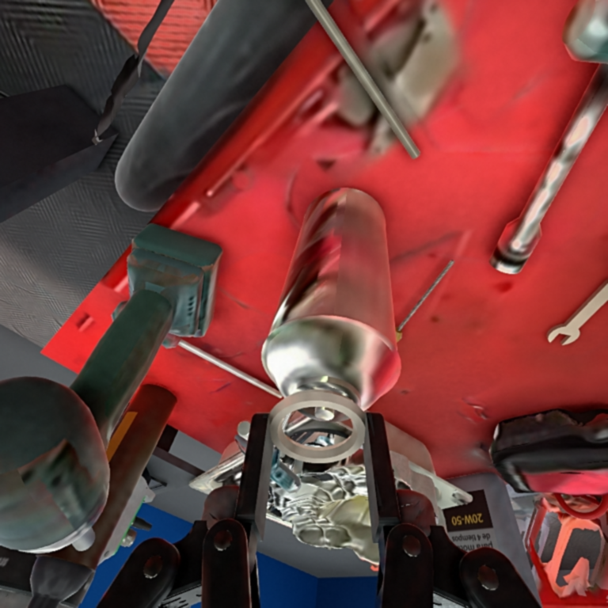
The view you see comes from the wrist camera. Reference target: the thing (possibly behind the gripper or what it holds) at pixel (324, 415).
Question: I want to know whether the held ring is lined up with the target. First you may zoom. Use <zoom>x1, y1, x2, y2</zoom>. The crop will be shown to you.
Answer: <zoom>240, 330, 390, 480</zoom>
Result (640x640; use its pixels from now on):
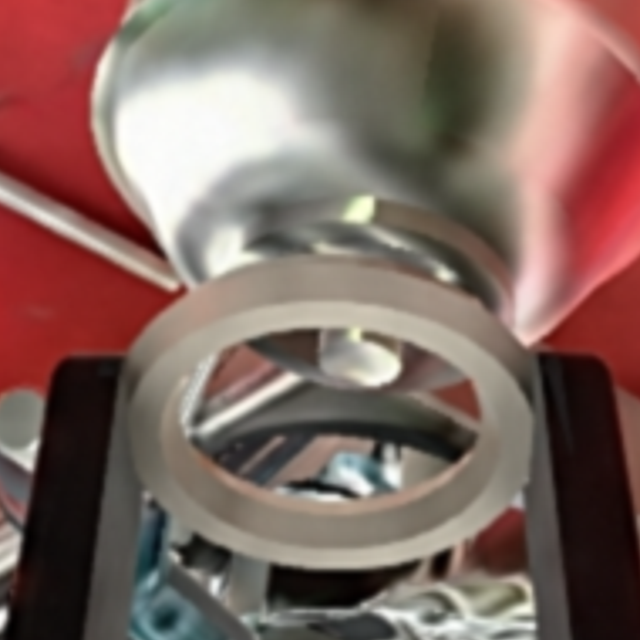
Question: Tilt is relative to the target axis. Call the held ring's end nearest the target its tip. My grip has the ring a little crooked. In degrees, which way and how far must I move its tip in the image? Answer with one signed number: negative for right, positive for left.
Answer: -5°
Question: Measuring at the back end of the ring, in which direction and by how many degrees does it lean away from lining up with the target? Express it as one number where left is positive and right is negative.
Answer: -5°
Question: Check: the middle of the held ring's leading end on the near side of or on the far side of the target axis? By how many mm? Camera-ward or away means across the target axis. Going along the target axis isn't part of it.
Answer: 0 mm
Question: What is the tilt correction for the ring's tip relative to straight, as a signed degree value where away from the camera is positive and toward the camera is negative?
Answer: -9°
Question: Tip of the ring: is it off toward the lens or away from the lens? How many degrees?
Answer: Away from the lens, 9°
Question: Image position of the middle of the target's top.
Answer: (358, 363)
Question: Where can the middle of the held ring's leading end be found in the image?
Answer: (330, 396)
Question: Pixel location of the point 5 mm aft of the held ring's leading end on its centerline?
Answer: (329, 440)
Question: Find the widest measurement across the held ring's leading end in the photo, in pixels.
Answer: 413
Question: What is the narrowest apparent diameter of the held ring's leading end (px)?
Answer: 277
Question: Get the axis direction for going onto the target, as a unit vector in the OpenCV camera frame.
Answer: [0.14, -0.65, 0.75]
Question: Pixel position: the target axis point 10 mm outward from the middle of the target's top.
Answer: (348, 460)
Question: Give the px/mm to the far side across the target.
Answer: 5.5
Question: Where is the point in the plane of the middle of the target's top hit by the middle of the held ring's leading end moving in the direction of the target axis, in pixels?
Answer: (334, 362)
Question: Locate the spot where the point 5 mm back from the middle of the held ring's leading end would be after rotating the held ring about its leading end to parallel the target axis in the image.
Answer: (324, 444)
